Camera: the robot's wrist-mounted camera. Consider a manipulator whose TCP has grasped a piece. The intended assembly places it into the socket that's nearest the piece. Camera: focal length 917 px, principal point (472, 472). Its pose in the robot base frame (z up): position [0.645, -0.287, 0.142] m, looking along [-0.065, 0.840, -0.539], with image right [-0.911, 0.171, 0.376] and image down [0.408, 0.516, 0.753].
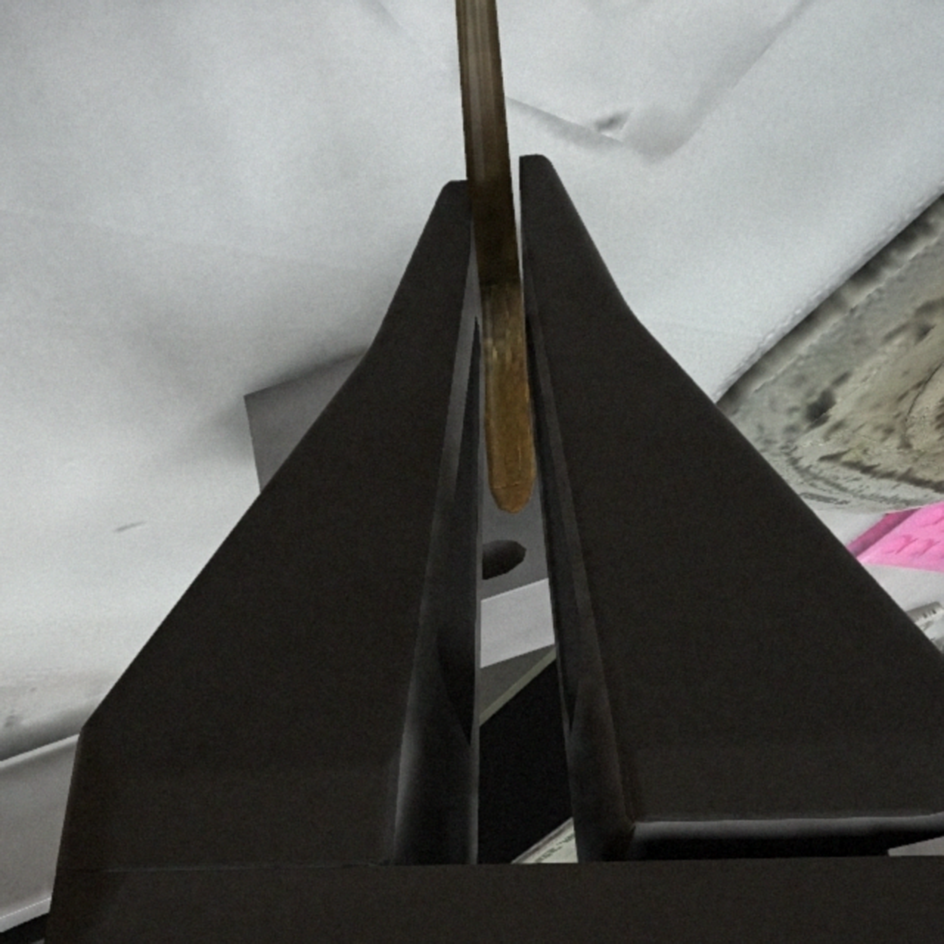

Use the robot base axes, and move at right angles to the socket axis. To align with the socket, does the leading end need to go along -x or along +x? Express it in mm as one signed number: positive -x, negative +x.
-6.5

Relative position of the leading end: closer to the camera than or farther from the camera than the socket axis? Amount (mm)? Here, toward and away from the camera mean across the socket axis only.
Farther, 0.6 mm

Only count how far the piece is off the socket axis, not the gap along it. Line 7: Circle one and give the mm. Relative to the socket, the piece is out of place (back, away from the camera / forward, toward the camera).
Back, away from the camera, 0.6 mm

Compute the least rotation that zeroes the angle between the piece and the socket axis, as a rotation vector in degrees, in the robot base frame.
[2, 0, 5]

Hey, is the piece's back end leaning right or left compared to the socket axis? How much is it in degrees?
Right, 5°

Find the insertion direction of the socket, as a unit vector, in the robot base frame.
[0.00, 1.00, 0.00]

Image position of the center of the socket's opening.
(492, 559)

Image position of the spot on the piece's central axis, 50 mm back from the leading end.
(499, 316)

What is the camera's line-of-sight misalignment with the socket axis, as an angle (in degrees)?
27°

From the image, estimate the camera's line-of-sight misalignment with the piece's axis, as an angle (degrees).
30°

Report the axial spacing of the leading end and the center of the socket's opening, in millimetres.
14.5 mm

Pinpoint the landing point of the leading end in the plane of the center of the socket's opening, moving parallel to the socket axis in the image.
(524, 546)
